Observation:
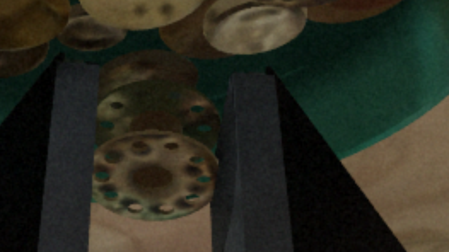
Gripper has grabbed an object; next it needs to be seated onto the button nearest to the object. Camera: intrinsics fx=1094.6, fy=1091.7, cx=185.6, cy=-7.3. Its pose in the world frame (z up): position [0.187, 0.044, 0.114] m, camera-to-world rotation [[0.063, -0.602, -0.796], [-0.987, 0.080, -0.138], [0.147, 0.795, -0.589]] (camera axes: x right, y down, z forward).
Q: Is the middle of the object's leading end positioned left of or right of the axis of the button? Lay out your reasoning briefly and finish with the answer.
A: Leading end at (155, 124), button at (146, 89)
Gap along the axis ≈ 7.9 mm
Pushed straight on, it lands at (149, 82)
Its miss has a component of 4.3 px right
Scale that way ≈ 6.12 px/mm
Offset = 4.3 / 6.12 = 0.7 mm
So: Right

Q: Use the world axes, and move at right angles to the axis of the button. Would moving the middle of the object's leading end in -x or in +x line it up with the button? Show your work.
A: Move right ≈ -0.7 mm, along [0.11, -0.99, 0.00]
Move away from the camera ≈ 1.8 mm, along [-0.99, -0.11, 0.00]
x: -0.7 × 0.11 + 1.8 × -0.99 = -1.9 mm
So: -x

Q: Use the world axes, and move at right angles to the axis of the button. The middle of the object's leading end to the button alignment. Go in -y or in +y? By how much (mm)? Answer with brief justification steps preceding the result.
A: Move right ≈ -0.7 mm, along [0.11, -0.99, 0.00]
Move away from the camera ≈ 1.8 mm, along [-0.99, -0.11, 0.00]
y: -0.7 × -0.99 + 1.8 × -0.11 = 0.5 mm
So: 0.5 mm +y

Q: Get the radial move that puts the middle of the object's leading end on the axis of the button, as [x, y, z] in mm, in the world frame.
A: [-1.8, 0.5, 0.0]

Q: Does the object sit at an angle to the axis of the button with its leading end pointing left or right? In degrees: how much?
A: 6° right

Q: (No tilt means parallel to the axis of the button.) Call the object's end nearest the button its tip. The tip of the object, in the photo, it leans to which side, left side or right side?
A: right

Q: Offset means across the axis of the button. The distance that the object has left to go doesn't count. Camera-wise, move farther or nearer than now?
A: Farther

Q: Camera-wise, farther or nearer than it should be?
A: Nearer

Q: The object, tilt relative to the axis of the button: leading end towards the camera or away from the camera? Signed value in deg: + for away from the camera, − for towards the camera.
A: 14

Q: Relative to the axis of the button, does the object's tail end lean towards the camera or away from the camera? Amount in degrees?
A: 14° towards

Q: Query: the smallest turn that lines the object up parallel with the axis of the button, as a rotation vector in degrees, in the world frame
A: [8, -13, 0]

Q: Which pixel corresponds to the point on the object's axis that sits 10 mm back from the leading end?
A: (155, 172)

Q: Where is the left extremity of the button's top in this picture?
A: (91, 97)

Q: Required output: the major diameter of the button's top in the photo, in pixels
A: 108

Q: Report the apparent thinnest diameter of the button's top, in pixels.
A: 56

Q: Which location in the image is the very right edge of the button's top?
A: (200, 80)

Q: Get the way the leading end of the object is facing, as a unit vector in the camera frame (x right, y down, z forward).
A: [-0.02, -0.64, 0.77]

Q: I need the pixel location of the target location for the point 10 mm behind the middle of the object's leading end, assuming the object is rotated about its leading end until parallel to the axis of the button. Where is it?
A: (164, 180)

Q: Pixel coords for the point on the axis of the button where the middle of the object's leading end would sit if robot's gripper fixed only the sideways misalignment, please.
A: (152, 130)
